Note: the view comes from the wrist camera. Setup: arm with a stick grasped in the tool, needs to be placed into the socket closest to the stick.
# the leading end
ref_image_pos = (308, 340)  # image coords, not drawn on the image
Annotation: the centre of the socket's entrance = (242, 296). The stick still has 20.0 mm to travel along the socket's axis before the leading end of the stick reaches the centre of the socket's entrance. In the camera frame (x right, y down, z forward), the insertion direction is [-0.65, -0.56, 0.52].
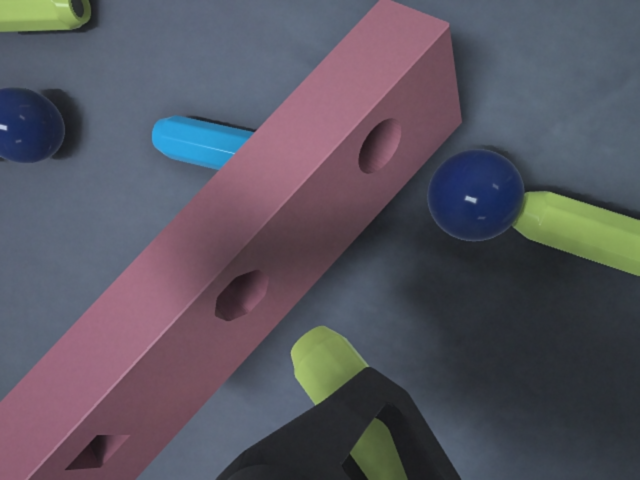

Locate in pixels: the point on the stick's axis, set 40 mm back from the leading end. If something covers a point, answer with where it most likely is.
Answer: (395, 453)
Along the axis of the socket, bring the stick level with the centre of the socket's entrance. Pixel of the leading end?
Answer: (270, 299)
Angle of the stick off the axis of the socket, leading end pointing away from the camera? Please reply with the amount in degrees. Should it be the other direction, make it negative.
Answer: -3
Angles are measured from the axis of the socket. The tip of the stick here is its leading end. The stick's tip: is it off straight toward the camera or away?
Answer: Toward, by 3°.
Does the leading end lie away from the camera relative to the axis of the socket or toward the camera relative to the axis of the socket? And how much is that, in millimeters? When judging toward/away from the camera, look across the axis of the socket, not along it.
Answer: Away, 13 mm
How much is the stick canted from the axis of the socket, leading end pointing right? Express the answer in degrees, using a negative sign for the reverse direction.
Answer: 5
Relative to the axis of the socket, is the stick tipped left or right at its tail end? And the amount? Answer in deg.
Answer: Left, 5°
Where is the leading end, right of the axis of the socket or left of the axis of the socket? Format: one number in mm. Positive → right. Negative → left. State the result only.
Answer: 6
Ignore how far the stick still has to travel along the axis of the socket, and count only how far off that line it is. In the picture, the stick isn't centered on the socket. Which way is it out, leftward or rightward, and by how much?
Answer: Rightward, 6 mm
